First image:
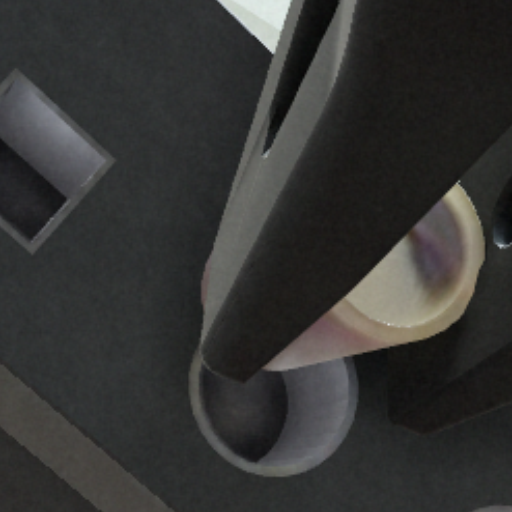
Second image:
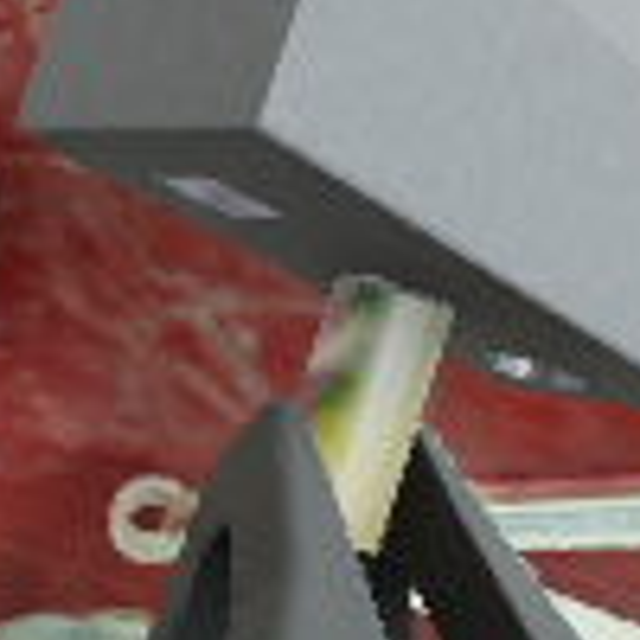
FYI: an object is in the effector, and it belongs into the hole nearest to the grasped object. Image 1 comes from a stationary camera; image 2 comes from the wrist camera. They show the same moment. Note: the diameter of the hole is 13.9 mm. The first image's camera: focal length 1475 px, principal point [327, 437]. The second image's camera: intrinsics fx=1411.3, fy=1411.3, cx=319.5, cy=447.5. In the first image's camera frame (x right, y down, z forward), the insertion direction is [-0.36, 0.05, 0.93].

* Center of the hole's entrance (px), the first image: [275, 387]
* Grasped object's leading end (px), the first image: [273, 295]
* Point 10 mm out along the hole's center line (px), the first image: [315, 376]
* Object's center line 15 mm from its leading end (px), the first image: [337, 270]
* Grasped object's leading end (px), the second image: [392, 300]
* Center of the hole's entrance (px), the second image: [395, 295]
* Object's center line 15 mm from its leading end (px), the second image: [351, 430]
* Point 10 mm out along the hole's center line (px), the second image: [369, 377]
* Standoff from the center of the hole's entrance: 2.2 mm
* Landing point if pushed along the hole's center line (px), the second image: [398, 281]
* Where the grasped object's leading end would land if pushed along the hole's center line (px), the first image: [265, 298]

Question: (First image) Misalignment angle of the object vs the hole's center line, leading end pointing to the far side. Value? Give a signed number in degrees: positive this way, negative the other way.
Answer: 0

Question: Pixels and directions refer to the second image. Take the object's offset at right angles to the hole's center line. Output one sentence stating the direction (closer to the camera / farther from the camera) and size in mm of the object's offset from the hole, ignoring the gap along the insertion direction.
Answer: The object is 7.8 mm closer to the camera.

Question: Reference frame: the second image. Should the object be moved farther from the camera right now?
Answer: Yes
